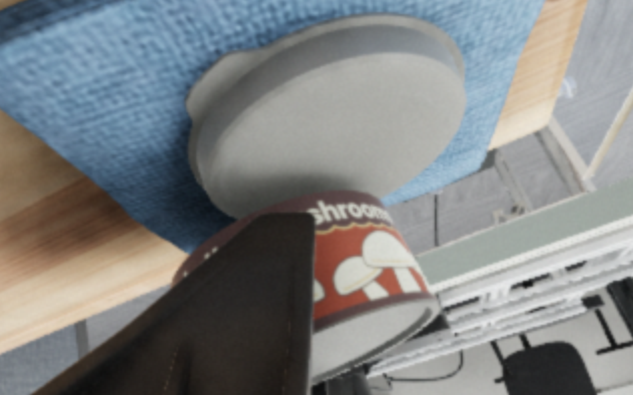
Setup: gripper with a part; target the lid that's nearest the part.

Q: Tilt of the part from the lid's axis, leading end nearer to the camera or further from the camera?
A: further
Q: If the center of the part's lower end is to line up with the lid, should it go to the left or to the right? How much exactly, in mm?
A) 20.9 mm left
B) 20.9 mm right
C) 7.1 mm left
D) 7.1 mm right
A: B
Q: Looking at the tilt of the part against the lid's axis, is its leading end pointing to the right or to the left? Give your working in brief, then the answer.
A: Leading end at (282, 263)
30 mm back along its center line: (323, 360)
If it were straight, that would be at (311, 365)
The difference has a component of 13.5 px to the right
At about 3.79 px/mm, that's 13.5 / 3.79 = 3.6 mm
Its back end leans asin(3.6 / 30) = 7° that way, so its leading end points to the left
=> left
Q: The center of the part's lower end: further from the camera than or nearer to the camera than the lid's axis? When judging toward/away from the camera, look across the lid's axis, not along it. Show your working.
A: Leading end at (282, 263), lid at (335, 162)
Gap along the axis ≈ 10.2 mm
Pushed straight on, it lands at (273, 231)
Its miss has a component of 45.7 px further from the camera
Scale that way ≈ 1.73 px/mm
Offset = 45.7 / 1.73 = 26.4 mm
=> further
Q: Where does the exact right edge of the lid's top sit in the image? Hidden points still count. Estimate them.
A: (466, 118)
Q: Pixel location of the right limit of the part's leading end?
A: (386, 216)
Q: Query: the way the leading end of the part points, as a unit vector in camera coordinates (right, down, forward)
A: [-0.36, -0.85, 0.39]
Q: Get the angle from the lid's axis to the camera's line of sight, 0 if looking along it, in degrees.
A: 60°
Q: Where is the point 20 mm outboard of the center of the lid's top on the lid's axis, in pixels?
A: (362, 237)
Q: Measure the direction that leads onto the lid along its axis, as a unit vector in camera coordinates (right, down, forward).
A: [-0.25, -0.90, 0.34]
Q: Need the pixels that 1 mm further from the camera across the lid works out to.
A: 2.2
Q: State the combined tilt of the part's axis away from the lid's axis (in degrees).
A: 7°
